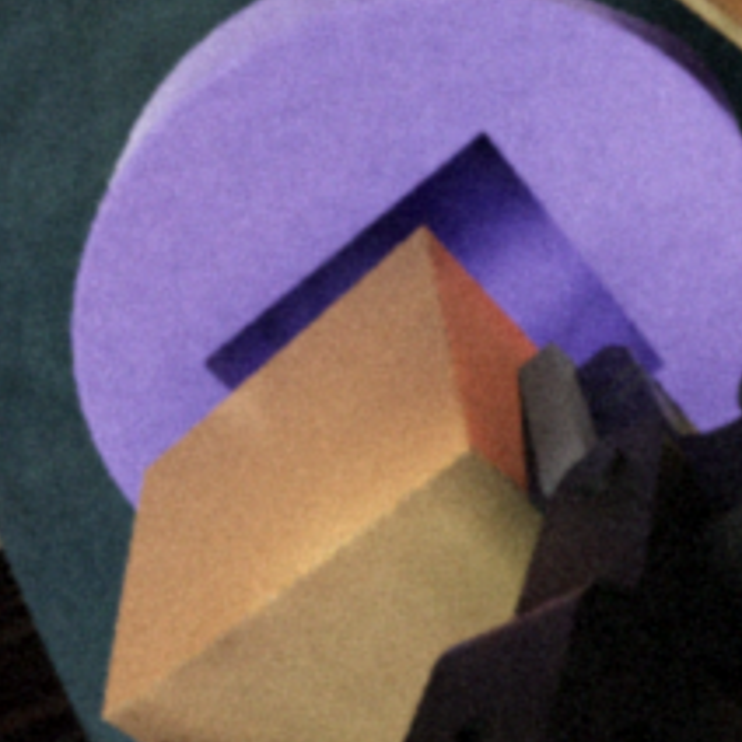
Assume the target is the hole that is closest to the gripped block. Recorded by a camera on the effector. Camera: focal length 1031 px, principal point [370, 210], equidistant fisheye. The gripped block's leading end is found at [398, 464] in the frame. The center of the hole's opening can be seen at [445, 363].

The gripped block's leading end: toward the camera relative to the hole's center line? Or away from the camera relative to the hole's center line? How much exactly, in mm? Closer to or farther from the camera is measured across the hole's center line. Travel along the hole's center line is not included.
Away, 0.5 mm
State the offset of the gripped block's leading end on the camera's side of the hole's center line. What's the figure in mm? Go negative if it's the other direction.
-0.5
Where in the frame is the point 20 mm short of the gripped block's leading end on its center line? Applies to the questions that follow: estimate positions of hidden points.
[414, 550]
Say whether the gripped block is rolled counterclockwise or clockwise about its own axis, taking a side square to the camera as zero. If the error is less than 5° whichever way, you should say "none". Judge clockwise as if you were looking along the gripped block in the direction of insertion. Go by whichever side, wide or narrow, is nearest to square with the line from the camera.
Counterclockwise
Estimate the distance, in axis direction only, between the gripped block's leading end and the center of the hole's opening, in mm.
22.8 mm
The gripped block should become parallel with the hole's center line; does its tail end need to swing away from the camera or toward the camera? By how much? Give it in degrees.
Away, 1.9°
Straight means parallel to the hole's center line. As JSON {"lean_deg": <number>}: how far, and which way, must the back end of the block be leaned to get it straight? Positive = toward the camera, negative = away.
{"lean_deg": -1.9}
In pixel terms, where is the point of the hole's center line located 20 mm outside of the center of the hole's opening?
[466, 432]
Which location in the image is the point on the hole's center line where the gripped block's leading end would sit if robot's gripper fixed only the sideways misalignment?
[469, 443]
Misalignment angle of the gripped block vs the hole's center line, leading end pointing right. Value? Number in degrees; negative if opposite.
0.1
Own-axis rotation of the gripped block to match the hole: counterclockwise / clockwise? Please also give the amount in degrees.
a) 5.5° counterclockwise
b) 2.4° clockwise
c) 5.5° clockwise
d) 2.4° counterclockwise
b
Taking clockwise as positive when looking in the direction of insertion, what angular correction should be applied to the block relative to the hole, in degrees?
2.4°
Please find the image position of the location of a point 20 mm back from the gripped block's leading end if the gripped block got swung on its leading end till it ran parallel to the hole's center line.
[416, 554]
